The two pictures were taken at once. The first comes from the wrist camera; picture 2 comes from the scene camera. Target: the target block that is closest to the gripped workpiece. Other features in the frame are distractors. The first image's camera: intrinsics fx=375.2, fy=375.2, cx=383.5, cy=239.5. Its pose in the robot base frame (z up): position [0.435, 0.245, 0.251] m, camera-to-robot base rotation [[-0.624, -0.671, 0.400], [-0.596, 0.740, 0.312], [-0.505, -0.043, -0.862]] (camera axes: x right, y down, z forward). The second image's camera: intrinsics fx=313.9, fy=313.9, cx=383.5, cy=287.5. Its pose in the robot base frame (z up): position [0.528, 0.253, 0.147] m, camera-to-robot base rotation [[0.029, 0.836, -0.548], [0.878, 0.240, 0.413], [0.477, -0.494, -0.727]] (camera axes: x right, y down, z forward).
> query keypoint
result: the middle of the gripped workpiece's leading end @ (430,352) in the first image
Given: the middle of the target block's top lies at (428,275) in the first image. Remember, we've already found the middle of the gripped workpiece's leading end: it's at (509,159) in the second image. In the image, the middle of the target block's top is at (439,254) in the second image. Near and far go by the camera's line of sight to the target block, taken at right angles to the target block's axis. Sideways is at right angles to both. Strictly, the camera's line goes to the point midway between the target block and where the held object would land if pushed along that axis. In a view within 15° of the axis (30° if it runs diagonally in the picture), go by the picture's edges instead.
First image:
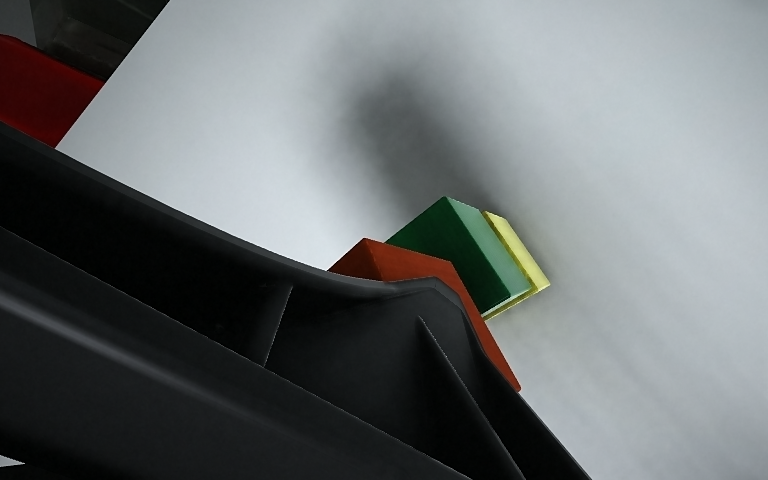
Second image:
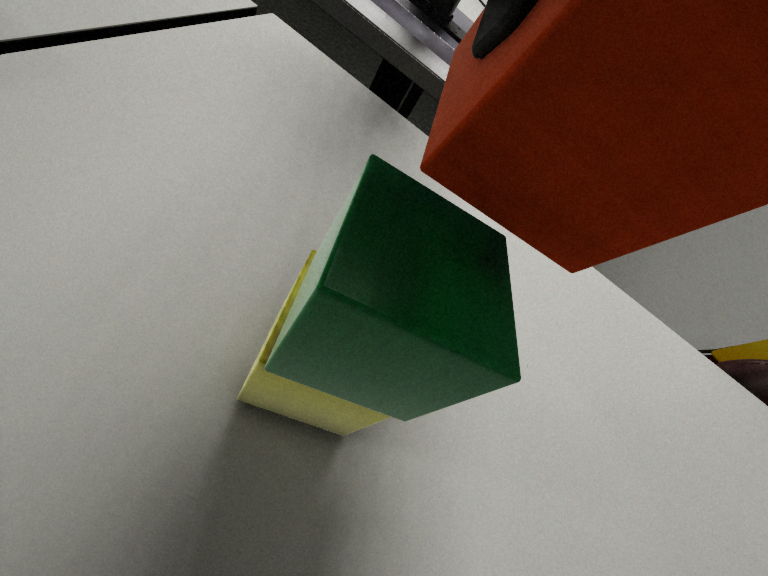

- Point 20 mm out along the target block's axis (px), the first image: (408,277)
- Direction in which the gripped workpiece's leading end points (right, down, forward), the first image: [0.63, 0.18, 0.76]
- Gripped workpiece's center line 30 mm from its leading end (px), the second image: (634,59)
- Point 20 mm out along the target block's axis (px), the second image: (498,198)
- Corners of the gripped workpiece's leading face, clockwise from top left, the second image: (453,51), (568,151), (571,275), (417,171)
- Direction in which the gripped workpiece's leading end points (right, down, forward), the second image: [-0.47, 0.31, 0.83]
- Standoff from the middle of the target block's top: 18 mm
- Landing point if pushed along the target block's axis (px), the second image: (466,204)
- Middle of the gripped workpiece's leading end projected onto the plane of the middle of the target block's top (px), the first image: (447,342)
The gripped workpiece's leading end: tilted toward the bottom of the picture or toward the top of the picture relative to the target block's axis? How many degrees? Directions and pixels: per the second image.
Up, 7.7°
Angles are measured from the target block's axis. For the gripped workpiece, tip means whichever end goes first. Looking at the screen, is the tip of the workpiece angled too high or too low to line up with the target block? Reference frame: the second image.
Too high
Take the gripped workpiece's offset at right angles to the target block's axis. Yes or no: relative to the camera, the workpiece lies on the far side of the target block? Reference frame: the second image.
Yes
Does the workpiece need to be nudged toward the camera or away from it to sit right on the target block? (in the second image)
Toward it
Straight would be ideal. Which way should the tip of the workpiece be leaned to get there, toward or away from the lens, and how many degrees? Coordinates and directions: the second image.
Toward the lens, 9.5°
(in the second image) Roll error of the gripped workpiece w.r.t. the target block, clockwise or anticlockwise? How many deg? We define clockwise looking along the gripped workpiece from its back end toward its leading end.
Anticlockwise, 1.3°
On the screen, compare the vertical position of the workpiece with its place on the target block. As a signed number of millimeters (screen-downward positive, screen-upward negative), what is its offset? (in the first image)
+29 mm
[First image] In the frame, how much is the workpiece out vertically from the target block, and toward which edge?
29 mm, toward the bottom edge
